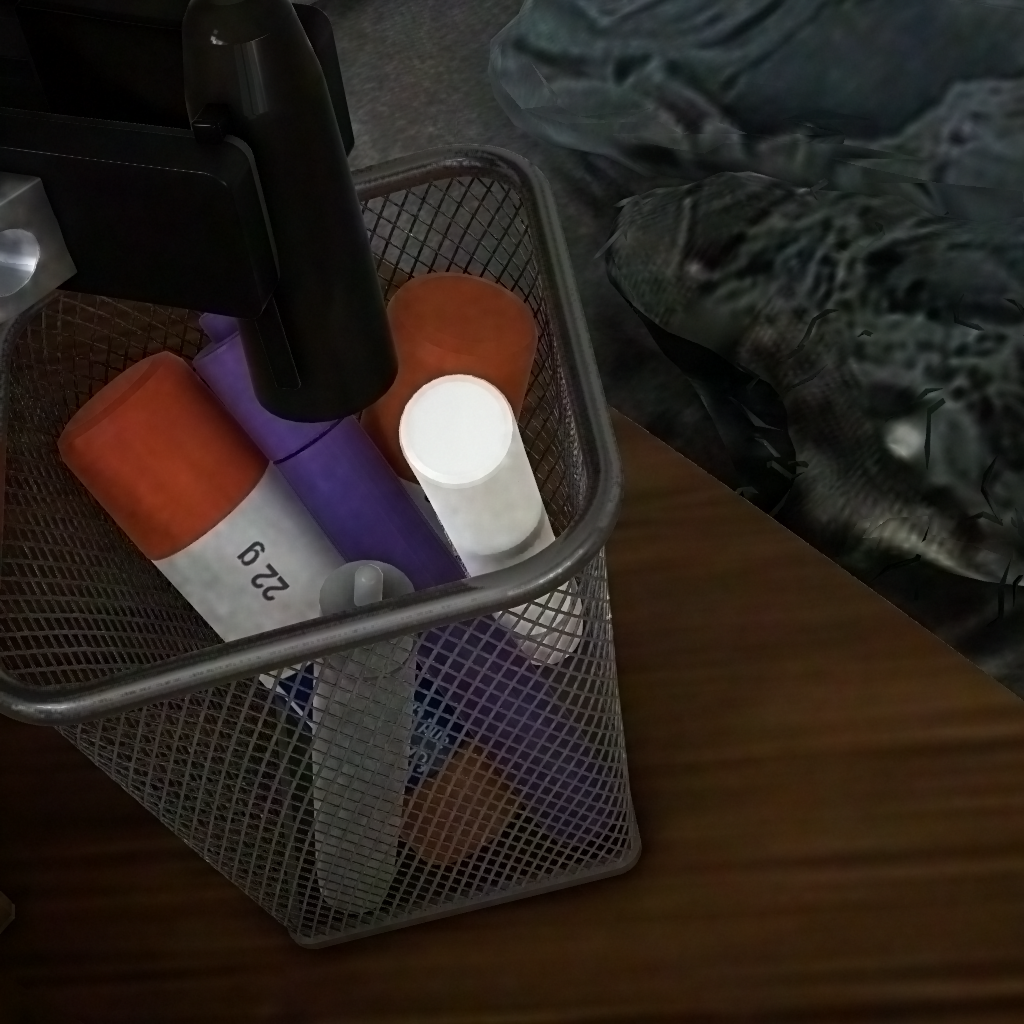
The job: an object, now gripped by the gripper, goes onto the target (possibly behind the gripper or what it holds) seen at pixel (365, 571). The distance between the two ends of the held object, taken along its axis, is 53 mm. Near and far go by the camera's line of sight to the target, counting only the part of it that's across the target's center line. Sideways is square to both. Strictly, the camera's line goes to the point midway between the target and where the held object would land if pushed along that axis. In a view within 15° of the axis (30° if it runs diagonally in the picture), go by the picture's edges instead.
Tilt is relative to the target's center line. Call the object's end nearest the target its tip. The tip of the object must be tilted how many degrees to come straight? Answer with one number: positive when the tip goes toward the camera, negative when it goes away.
-3°
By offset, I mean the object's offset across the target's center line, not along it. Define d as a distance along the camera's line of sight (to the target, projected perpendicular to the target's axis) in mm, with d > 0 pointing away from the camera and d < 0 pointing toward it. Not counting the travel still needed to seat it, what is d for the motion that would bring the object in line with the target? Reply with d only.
4.4
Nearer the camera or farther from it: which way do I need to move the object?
Farther from it.
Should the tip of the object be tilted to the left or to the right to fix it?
The tip should be tilted to the right.
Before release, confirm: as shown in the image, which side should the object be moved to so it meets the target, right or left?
Left
